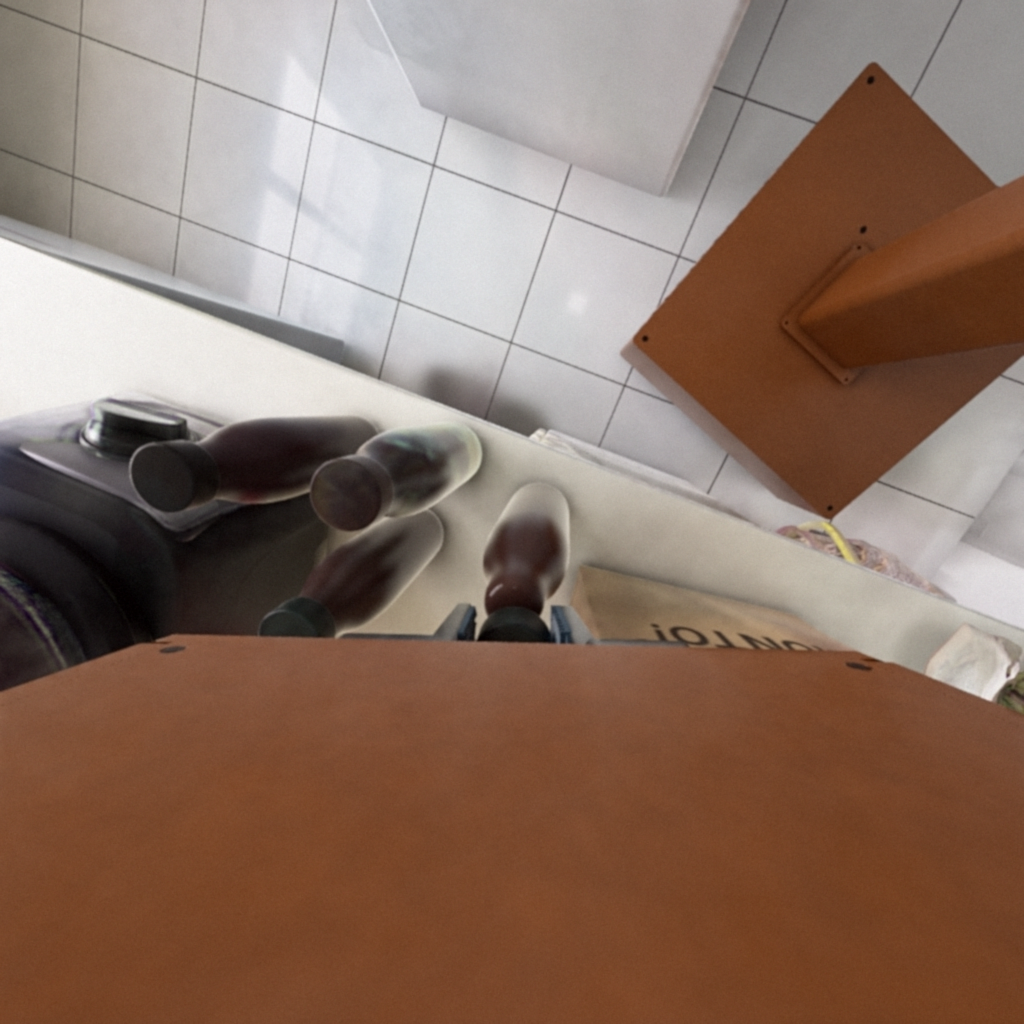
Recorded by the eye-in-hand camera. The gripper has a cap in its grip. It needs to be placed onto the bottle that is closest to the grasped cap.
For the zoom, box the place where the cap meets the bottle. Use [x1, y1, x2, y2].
[420, 540, 590, 710]
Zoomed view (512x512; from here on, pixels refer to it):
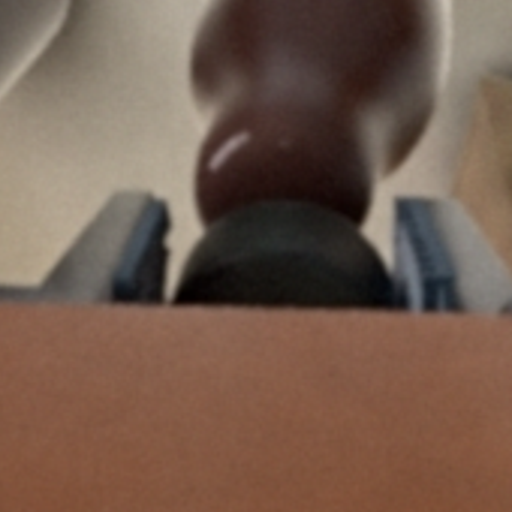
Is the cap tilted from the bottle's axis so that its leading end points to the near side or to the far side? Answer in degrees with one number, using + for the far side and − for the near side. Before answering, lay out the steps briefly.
Leading end at (287, 301)
10 mm back along its center line: (279, 340)
If it were straight, that would be at (278, 341)
The difference has a component of 1.2 px to the near side
At about 6.51 px/mm, that's 1.2 / 6.51 = 0.2 mm
Its rear end leans asin(0.2 / 10) = 1° that way, so its leading end points to the far side
Final answer: 1
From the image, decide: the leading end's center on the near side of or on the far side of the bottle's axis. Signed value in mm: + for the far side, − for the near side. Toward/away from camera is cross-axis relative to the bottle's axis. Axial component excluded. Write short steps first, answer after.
Leading end at (287, 301), bottle at (276, 209)
Gap along the axis ≈ 3.2 mm
Pushed straight on, it lands at (289, 289)
Its miss has a component of 73.8 px to the far side
Scale that way ≈ 6.23 px/mm
Offset = 73.8 / 6.23 = 11.8 mm
Final answer: 11.8
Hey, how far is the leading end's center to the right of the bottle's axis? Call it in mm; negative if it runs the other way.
4.4
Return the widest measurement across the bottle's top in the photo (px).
149 px
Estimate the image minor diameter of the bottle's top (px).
133 px
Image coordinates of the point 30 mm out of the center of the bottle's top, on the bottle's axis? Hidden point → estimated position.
(245, 326)
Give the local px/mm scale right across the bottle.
7.0
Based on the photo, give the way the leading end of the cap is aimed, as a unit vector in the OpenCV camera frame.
[0.11, -0.23, 0.97]
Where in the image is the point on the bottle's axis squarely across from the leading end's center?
(273, 220)
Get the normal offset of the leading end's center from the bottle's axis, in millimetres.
12.7 mm
